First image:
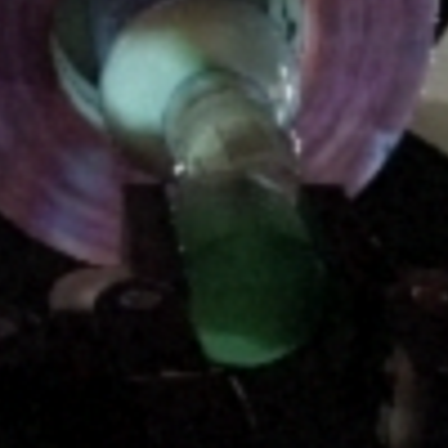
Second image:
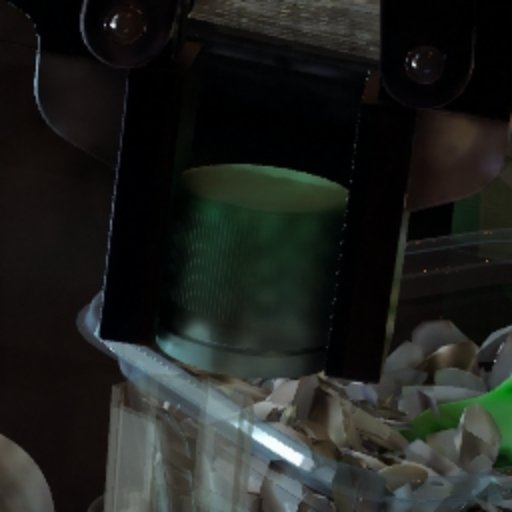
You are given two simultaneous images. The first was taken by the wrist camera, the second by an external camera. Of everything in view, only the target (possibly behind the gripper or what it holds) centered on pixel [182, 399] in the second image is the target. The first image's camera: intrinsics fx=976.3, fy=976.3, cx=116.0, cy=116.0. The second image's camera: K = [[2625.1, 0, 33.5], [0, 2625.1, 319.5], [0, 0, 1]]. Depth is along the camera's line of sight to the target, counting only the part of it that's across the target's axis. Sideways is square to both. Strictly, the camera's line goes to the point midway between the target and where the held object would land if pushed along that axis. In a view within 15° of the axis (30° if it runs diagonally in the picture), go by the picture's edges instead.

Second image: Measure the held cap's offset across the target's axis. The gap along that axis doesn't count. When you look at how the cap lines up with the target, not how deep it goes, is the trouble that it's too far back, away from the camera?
Yes

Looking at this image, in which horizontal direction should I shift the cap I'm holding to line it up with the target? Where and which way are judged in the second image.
To the left.

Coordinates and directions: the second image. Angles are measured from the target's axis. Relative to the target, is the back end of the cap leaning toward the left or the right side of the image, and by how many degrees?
Toward the right side, 2 degrees

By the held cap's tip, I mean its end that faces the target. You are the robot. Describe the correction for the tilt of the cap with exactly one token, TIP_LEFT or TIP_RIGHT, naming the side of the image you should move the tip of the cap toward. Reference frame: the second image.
TIP_RIGHT
